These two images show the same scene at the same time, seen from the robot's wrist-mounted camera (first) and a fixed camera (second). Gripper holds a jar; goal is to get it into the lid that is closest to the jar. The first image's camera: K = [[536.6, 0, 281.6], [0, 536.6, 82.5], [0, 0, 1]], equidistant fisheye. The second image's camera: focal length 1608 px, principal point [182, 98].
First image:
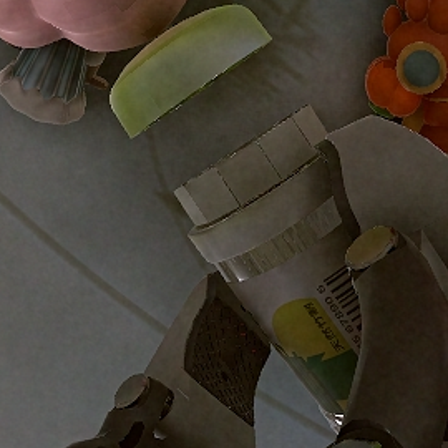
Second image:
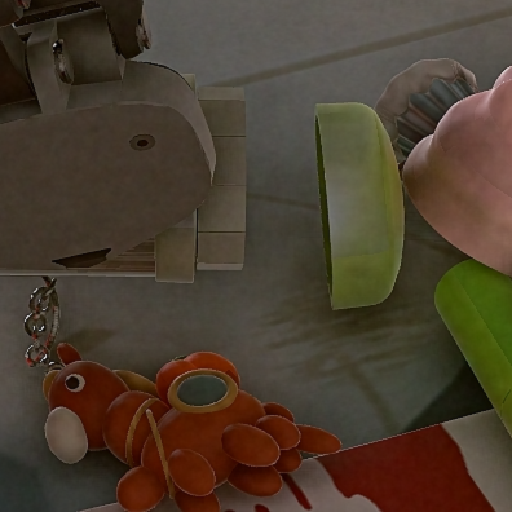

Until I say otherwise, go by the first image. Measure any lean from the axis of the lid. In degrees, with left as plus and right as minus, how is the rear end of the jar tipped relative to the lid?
+2°
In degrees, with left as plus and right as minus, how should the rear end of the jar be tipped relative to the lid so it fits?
-2°
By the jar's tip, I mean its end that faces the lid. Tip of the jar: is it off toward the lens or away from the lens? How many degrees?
Away from the lens, 5°
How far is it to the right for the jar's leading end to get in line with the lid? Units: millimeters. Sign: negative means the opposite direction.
0
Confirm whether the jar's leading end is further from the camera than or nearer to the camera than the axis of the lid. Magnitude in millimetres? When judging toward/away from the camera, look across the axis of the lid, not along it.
12 mm nearer
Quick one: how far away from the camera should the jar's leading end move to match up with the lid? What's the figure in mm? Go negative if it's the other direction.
12
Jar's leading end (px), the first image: [241, 147]
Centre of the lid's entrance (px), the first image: [201, 88]
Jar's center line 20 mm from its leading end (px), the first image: [289, 219]
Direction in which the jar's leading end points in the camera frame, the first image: [-0.55, -0.84, 0.04]
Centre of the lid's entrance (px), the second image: [323, 206]
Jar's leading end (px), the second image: [242, 178]
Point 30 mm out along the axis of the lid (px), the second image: [181, 217]
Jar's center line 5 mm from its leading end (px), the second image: [218, 178]
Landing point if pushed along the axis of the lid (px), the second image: [322, 172]
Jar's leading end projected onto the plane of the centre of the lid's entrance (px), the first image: [200, 88]
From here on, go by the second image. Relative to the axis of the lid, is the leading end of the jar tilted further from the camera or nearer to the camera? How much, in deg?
3° further
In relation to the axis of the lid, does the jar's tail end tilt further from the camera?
No
